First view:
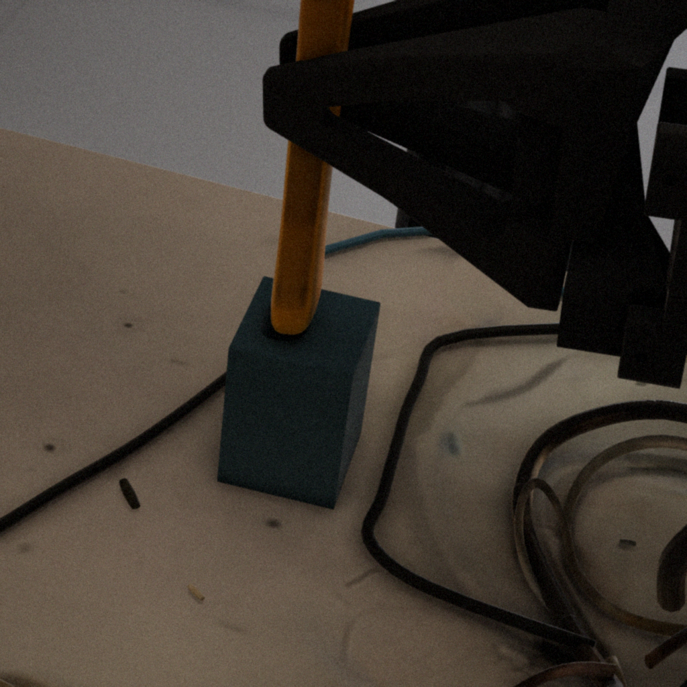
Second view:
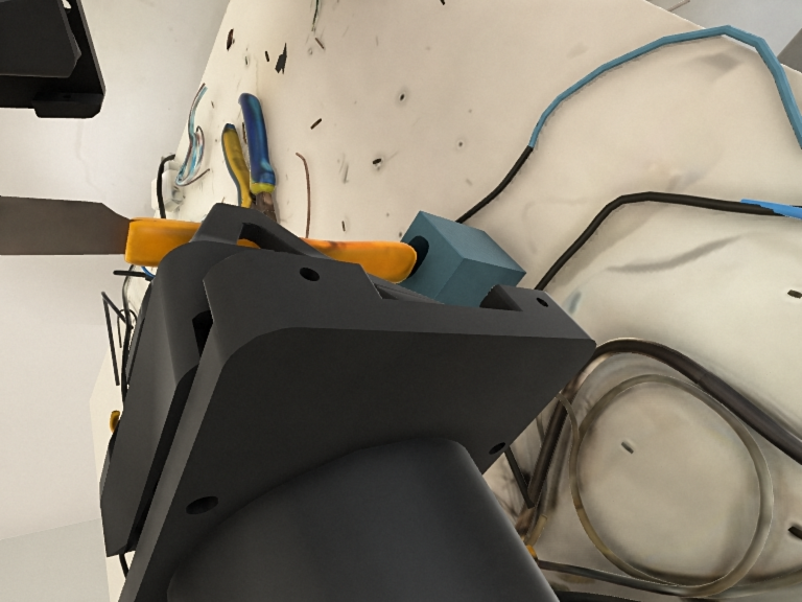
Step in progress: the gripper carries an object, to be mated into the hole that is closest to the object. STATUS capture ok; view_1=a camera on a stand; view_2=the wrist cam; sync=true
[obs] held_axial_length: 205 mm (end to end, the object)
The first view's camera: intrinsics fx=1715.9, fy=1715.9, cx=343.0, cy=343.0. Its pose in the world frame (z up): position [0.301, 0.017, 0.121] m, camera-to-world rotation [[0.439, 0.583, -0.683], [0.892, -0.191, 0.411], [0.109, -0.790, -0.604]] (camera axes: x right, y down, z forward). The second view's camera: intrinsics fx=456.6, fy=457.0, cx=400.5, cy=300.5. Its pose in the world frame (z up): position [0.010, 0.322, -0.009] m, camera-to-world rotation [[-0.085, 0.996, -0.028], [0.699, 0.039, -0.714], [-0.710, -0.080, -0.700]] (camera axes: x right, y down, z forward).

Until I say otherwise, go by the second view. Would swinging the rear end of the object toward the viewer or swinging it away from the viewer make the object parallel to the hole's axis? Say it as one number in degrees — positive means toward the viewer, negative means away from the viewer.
1.8
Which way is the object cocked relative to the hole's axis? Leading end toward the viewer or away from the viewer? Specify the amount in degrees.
Toward, 1.8°
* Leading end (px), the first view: (292, 321)
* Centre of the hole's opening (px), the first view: (287, 318)
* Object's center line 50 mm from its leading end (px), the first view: (309, 166)
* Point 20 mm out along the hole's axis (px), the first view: (294, 255)
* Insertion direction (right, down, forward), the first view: [-0.11, 0.79, 0.60]
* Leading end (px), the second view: (409, 264)
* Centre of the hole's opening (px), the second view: (412, 257)
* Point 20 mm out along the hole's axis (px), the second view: (376, 249)
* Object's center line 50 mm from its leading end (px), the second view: (302, 256)
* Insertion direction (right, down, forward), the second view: [0.71, 0.08, 0.70]
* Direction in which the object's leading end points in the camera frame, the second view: [0.75, 0.00, 0.67]
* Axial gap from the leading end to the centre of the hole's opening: 1.3 mm
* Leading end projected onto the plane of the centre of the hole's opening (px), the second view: (411, 264)
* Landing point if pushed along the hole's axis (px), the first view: (292, 325)
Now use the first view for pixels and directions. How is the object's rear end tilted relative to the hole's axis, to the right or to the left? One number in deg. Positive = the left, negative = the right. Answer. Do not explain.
0.1
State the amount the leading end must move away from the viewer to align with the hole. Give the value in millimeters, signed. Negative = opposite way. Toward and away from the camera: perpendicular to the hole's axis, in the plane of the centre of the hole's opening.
2.9
